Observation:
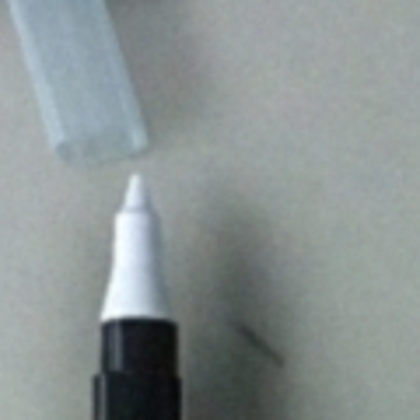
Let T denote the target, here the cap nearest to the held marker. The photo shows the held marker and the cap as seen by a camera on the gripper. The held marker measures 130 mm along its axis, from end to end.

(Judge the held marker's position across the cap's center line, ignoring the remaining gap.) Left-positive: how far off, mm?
-3.0 mm

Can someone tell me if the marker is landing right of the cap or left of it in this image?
It's landing right of it.

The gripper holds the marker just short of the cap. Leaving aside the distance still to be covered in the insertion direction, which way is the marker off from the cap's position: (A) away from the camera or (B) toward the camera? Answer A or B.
B

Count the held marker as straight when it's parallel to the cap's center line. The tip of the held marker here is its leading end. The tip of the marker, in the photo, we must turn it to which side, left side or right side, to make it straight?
left

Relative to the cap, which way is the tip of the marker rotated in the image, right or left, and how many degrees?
Right, 14 degrees

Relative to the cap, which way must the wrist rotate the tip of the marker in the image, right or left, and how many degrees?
Left, 14 degrees
